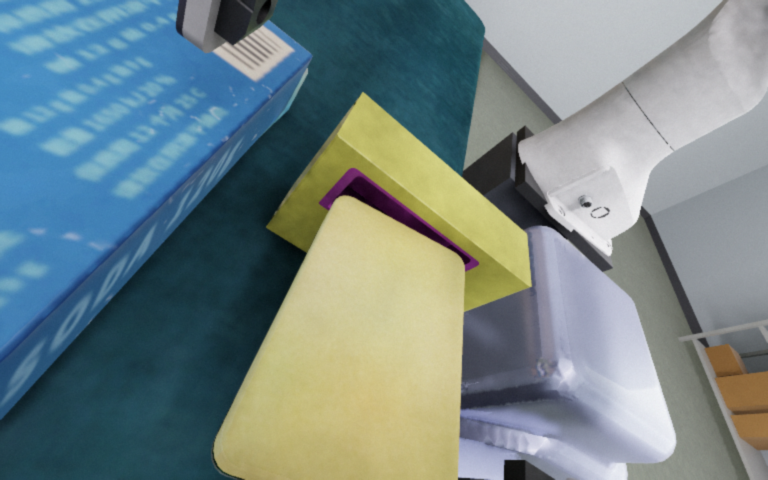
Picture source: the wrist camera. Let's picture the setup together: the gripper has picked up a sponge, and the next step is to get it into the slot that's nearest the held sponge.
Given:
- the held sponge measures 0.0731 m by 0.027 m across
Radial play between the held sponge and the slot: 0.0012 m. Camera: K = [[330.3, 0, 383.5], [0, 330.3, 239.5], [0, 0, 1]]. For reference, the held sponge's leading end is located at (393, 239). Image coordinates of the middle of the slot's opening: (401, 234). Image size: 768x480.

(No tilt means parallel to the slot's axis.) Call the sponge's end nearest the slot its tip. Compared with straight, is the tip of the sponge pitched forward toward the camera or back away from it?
The tip is pitched back away from the camera.

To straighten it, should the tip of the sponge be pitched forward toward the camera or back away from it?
The tip should be pitched forward toward the camera.

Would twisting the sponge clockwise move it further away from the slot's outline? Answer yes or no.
No

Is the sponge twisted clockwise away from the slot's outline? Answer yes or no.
No

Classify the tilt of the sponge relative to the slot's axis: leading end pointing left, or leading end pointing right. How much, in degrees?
1 degree left

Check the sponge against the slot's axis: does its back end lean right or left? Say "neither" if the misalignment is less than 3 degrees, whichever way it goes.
neither

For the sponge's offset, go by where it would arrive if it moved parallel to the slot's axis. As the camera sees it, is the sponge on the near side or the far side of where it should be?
the far side

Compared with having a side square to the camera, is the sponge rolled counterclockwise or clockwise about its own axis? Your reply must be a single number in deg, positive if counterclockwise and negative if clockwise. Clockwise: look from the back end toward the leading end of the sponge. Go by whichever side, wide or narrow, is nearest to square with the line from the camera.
-19
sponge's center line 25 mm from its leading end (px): (384, 276)
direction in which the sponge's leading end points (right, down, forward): [0.20, -0.69, 0.70]
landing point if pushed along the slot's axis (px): (394, 236)
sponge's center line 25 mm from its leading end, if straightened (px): (383, 277)
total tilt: 3 degrees
